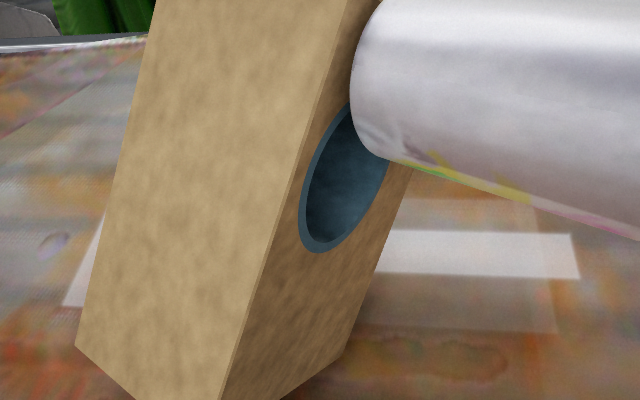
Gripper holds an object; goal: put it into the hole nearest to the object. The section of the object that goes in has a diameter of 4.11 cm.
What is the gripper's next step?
Tilt the object's tail end 4° down in the image and 12° away from the camera, pivoting on its leading end. Shift the object 27.6 mm down in the image and 7.6 mm away from the camera. Then slide it straight in.
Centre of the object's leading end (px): (402, 75)
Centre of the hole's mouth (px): (352, 172)
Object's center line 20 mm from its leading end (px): (478, 89)
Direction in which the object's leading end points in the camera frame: [-0.72, -0.31, 0.63]
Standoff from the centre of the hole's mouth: 6.5 mm
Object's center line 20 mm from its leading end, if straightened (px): (481, 100)
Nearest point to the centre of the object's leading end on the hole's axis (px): (372, 181)
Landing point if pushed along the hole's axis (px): (379, 67)
